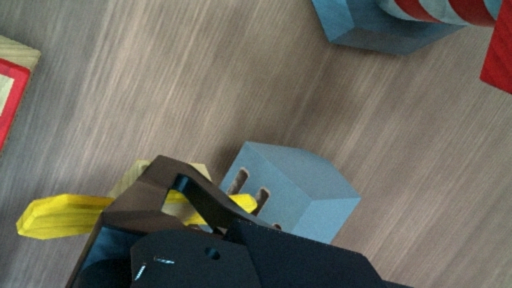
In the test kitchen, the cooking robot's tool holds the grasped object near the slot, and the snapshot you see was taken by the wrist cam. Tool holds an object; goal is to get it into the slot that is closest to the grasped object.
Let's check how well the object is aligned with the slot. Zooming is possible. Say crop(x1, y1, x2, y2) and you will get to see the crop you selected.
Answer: crop(120, 108, 300, 288)
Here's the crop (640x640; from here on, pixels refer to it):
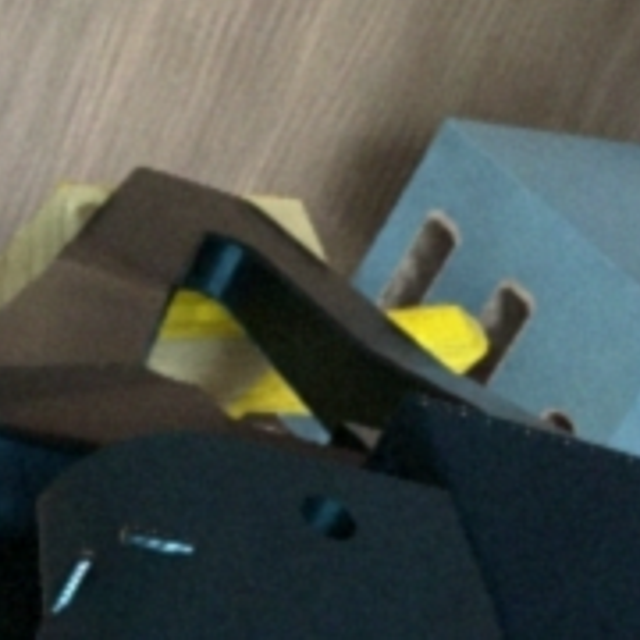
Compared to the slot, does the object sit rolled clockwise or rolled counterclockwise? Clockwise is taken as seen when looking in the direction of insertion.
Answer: clockwise
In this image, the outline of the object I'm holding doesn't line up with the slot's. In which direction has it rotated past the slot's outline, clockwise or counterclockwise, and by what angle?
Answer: Clockwise, 18.8°.
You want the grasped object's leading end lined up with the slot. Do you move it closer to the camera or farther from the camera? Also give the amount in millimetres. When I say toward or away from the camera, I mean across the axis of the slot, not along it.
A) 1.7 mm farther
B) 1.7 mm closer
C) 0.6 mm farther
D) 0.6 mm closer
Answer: B
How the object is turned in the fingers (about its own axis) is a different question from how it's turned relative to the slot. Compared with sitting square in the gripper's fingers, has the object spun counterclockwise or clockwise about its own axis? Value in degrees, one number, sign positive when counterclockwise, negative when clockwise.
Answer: -18.2
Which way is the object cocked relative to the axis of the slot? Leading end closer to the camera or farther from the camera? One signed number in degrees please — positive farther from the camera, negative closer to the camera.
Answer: -4.3
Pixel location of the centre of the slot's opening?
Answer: (478, 359)
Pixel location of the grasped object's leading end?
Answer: (454, 359)
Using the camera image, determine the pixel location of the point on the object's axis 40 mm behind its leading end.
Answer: (208, 369)
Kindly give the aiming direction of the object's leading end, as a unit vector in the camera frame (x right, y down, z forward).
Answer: [0.65, 0.09, 0.76]
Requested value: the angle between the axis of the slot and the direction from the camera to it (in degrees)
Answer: 36.3°
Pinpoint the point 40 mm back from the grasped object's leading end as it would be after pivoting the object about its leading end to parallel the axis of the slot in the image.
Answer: (228, 375)
